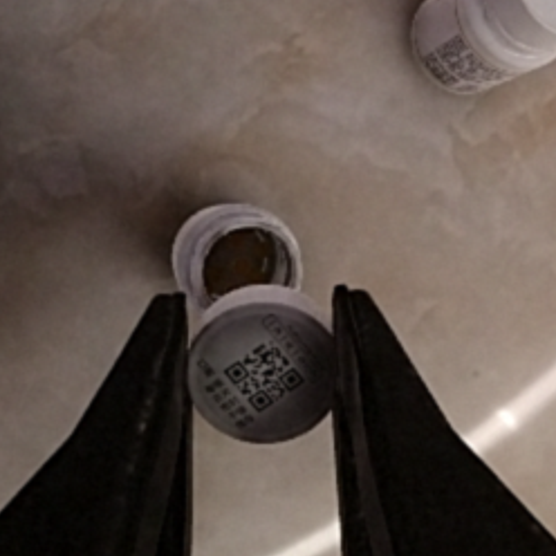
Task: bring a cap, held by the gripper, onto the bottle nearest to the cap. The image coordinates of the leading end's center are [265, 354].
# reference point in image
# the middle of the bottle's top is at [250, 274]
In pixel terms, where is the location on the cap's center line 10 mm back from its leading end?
[264, 373]
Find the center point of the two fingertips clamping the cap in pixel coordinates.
[262, 321]
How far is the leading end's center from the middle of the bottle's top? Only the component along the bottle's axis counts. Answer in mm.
Can't tell exactly when looking along the axis: about 16 to 30 mm. A side view would settle it.
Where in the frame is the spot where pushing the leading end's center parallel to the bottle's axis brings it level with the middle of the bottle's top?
[248, 334]
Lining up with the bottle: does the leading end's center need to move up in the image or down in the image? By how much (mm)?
Up, 12.8 mm
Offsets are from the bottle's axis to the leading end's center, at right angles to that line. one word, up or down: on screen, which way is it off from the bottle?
down
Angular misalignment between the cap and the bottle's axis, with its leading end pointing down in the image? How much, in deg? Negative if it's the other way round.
-5
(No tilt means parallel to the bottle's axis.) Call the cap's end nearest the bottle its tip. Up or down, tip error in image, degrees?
Up 5°
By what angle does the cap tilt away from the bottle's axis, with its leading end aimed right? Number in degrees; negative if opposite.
10
